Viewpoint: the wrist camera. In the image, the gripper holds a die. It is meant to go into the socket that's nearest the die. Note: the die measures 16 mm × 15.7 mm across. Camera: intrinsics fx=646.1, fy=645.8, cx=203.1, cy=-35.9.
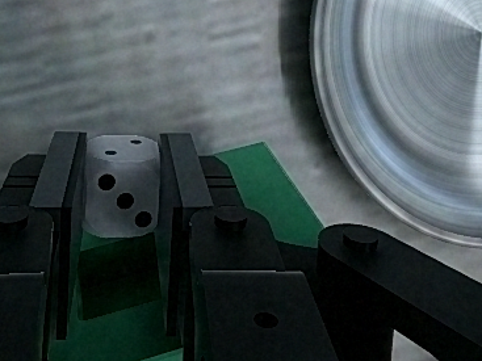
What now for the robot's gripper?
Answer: Tilt the die's back end 14° left and 6° toward the camera, pivoting on its leading end. Move the die 4.0 mm toward the camera. Then guide it straight in.
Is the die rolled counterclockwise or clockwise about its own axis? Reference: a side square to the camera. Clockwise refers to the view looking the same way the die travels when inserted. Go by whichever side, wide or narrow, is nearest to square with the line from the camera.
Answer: Counterclockwise
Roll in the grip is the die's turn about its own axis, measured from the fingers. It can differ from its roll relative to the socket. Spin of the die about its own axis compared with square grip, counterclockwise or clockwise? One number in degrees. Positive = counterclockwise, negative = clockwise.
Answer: 7
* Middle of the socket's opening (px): [127, 271]
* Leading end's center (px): [118, 220]
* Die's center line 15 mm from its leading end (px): [123, 151]
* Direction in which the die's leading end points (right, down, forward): [-0.09, 0.99, 0.09]
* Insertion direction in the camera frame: [0.13, 0.96, 0.23]
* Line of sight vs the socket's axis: 53°
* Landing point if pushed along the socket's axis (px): [125, 258]
